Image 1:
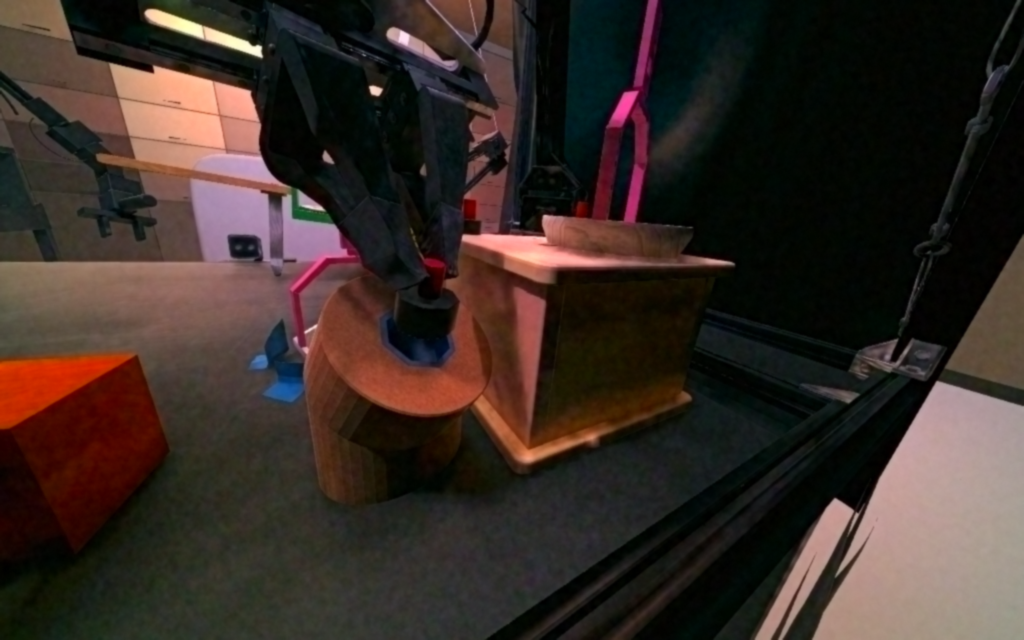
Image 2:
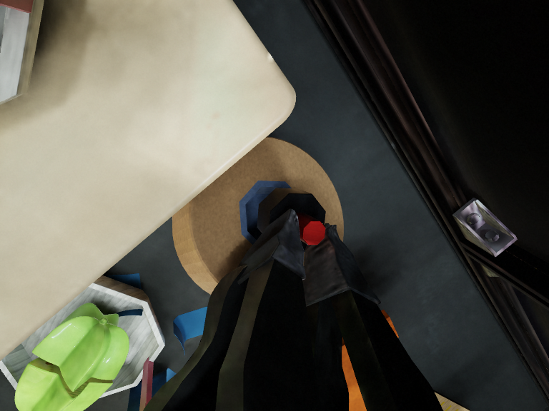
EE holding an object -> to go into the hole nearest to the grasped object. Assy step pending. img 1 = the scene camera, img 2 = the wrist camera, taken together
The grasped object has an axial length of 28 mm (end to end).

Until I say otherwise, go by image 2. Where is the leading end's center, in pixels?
[284, 215]

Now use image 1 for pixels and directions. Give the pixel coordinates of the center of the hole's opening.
[419, 334]

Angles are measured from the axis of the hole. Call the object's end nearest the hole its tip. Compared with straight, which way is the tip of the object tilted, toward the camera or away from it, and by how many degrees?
Toward the camera, 12°

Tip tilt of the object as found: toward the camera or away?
As found, the tip is tilted 12° toward the camera.

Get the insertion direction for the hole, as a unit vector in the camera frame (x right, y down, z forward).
[-0.56, 0.62, 0.55]

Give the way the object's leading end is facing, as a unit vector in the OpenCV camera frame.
[-0.25, 0.87, 0.43]

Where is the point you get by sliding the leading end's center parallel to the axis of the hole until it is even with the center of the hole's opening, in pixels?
[417, 334]

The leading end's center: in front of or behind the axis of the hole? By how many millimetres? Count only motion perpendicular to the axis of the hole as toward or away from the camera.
in front, 0.2 mm

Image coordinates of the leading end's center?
[424, 324]

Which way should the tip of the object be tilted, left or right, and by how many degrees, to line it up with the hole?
Left, 20 degrees

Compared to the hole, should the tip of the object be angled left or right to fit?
Left.

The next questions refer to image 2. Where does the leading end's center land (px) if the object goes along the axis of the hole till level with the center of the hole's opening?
[276, 218]

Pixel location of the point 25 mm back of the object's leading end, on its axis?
[310, 230]

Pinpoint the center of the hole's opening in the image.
[275, 217]

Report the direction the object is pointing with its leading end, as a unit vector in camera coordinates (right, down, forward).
[-0.36, -0.19, 0.92]

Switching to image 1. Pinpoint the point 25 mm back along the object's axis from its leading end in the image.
[432, 270]

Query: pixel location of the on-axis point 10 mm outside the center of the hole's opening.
[428, 321]

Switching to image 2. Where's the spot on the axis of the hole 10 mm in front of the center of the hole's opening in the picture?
[286, 213]

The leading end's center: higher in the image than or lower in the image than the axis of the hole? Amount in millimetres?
lower, 0.7 mm
